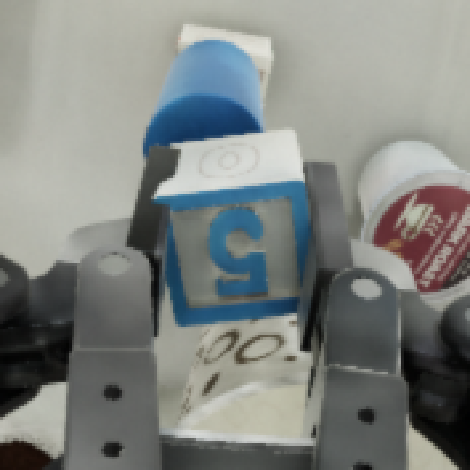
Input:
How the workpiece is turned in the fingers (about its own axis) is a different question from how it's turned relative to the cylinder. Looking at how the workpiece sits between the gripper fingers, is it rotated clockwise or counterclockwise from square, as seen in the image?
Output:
Counterclockwise
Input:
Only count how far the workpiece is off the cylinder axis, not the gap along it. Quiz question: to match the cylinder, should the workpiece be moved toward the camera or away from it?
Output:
Toward it
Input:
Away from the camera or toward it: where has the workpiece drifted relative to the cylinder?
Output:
Away from it
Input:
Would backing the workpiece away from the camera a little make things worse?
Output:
Yes
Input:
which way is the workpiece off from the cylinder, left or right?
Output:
right
